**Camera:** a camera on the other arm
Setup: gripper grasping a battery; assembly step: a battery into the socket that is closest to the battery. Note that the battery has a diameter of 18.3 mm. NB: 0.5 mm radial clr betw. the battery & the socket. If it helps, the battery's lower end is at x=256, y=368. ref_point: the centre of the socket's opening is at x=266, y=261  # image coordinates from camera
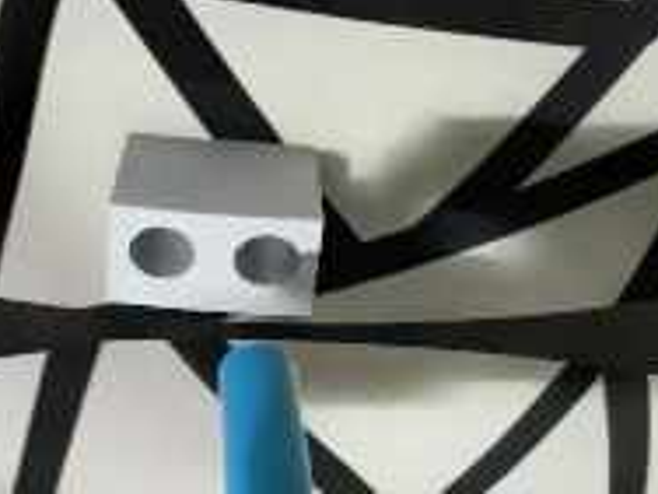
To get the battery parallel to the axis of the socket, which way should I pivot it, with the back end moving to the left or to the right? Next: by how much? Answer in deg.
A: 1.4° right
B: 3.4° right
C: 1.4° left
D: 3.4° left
D
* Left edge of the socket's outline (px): x=232, y=261
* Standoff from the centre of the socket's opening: 48.6 mm
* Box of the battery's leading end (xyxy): [219, 342, 294, 392]
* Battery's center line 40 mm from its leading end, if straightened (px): x=256, y=482
